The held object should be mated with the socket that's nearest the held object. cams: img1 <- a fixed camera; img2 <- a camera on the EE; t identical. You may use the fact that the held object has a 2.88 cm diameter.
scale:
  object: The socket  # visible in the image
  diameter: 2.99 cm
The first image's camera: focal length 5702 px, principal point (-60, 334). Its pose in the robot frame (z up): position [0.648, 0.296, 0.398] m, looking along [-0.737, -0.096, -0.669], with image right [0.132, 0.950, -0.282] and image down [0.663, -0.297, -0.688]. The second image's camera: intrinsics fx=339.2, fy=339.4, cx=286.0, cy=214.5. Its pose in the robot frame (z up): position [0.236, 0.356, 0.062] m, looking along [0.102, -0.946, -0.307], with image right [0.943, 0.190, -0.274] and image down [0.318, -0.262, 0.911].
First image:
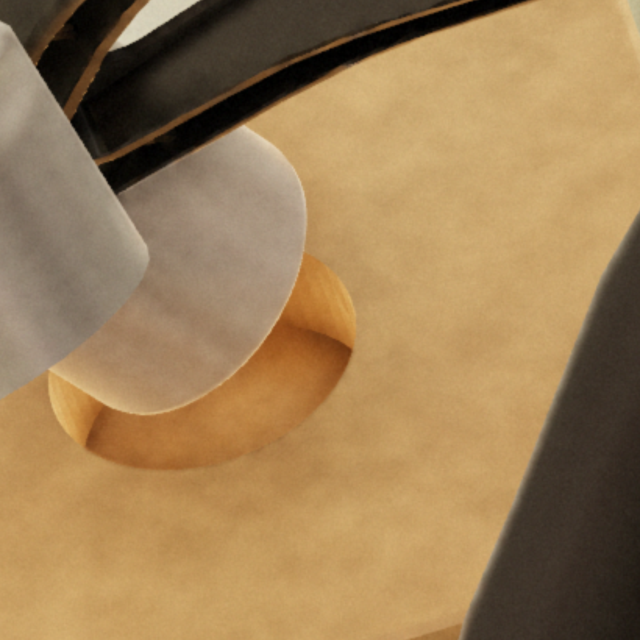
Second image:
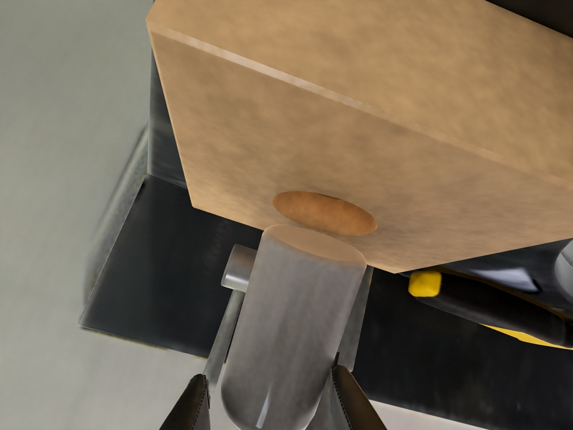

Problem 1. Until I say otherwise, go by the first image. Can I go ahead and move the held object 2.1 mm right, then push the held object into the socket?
No. That move goes the wrong way. Tilt the held object's back end 29° right, pivoting on its leading end. Shift the held object 2.1 mm left. Then slide it straight in.
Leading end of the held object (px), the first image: (198, 281)
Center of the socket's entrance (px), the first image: (201, 352)
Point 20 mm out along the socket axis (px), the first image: (146, 203)
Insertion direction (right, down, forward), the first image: [0.28, 0.69, 0.67]
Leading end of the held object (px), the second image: (316, 241)
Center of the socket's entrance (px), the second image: (323, 215)
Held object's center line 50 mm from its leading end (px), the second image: (266, 398)
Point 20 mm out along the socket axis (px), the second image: (304, 285)
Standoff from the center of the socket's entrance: 8.3 mm
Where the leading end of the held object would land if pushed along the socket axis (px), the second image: (323, 213)
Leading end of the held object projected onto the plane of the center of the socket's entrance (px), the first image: (221, 342)
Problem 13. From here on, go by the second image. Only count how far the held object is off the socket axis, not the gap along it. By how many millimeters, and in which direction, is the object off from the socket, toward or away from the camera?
2.1 mm toward the camera
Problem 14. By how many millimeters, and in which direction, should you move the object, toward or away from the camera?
2.1 mm away from the camera
